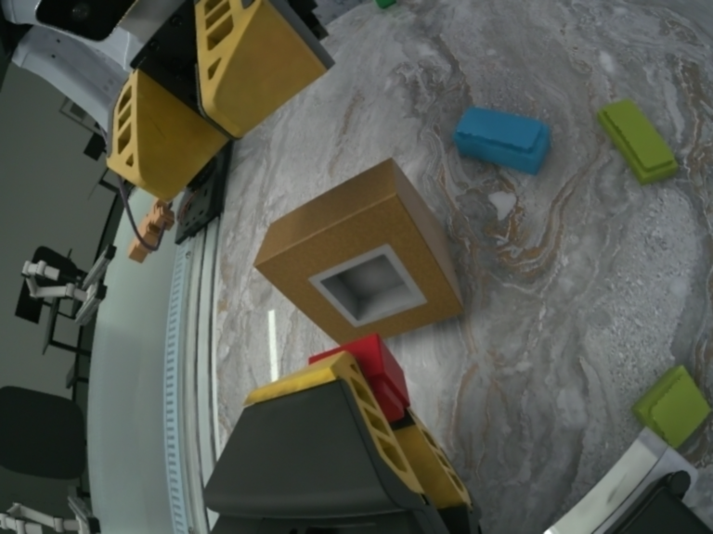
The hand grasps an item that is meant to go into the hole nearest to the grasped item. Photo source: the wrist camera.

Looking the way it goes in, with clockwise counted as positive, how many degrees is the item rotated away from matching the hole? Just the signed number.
+6

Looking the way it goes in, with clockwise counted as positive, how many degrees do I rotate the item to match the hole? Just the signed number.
-6

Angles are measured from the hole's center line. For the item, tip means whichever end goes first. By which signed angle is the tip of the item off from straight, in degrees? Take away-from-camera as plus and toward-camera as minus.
+6°

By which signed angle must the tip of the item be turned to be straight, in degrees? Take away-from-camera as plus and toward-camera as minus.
-6°

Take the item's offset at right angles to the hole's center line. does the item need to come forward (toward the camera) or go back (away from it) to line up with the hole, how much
forward, 7.7 mm

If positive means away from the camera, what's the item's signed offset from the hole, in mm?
+7.7 mm

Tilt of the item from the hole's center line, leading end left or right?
Left

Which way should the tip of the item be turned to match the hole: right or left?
Right

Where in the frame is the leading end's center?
(357, 365)

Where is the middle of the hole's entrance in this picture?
(369, 291)

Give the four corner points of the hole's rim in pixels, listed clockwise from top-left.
(319, 281), (384, 253), (417, 300), (357, 321)

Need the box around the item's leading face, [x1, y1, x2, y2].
[307, 332, 403, 391]

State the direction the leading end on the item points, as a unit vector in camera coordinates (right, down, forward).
[-0.08, -0.59, 0.81]

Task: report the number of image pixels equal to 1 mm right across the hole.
2.0

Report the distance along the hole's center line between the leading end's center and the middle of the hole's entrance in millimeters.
37.7 mm

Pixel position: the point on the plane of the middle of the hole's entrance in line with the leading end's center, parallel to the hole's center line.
(361, 301)
